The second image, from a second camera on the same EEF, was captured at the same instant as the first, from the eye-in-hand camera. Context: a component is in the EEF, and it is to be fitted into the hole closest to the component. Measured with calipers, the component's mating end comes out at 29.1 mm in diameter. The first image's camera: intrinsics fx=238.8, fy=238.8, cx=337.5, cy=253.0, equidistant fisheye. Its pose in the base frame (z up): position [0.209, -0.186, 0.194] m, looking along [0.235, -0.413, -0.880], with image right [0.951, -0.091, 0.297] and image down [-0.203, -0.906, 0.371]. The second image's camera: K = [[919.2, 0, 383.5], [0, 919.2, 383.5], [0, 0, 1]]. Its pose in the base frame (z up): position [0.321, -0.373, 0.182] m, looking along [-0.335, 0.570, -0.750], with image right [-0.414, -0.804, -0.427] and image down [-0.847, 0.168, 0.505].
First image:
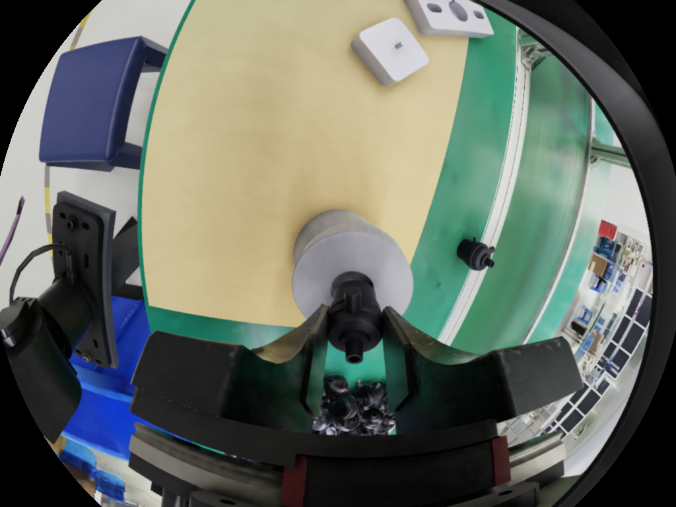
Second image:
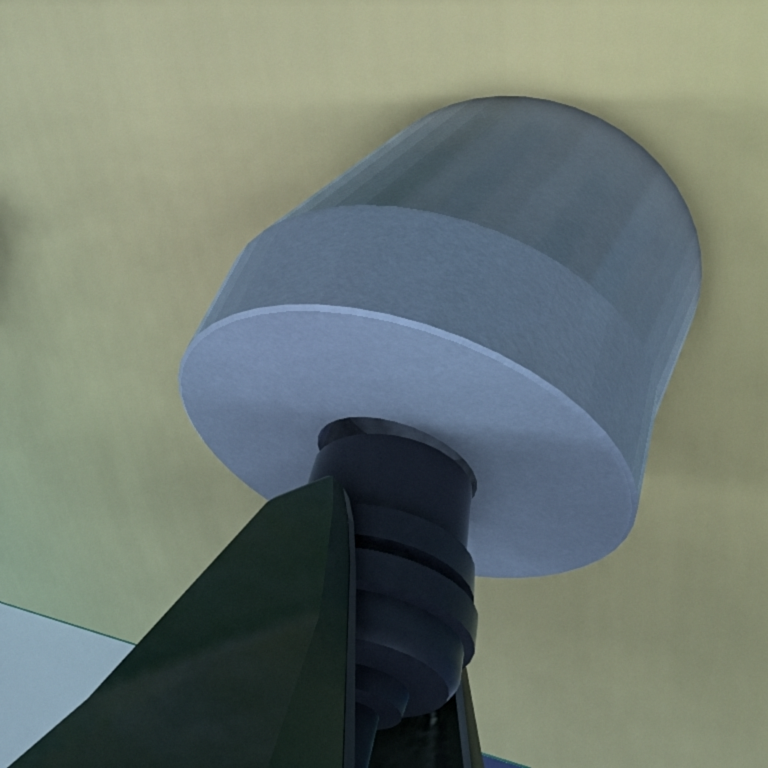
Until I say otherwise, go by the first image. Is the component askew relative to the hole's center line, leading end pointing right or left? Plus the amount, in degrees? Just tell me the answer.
left, 0.8°
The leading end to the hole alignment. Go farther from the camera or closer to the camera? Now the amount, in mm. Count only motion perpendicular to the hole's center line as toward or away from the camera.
closer, 1.8 mm
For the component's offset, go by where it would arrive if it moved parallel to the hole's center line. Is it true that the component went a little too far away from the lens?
Yes
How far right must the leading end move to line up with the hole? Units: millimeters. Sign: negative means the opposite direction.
-1.8
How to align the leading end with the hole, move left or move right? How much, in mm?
left, 1.8 mm
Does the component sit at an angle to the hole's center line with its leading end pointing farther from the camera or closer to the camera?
closer
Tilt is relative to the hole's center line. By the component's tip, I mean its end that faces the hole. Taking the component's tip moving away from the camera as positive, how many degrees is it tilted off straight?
-9.7°
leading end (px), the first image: (354, 297)
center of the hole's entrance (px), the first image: (352, 291)
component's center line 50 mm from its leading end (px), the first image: (354, 358)
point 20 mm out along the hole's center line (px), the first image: (351, 307)
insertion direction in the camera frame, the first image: [0.07, -0.35, 0.93]
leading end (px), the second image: (391, 483)
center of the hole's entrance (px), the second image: (396, 466)
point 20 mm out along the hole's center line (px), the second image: (360, 564)
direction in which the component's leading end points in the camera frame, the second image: [0.17, -0.76, 0.63]
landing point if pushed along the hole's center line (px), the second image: (399, 460)
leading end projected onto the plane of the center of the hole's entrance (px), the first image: (354, 293)
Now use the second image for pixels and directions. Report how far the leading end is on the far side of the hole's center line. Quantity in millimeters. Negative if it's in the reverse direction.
-2.5
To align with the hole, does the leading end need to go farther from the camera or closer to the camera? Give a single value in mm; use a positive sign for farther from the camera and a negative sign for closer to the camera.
+2.5
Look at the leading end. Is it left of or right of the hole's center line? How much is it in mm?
right, 0.3 mm
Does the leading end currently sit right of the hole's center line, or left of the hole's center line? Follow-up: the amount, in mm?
right, 0.3 mm
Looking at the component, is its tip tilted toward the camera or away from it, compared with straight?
away
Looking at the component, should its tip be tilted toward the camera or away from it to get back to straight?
toward
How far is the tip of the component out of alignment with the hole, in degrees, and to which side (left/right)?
7.1 degrees, left
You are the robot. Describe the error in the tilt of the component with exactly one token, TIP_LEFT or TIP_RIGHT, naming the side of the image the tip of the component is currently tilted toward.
TIP_LEFT
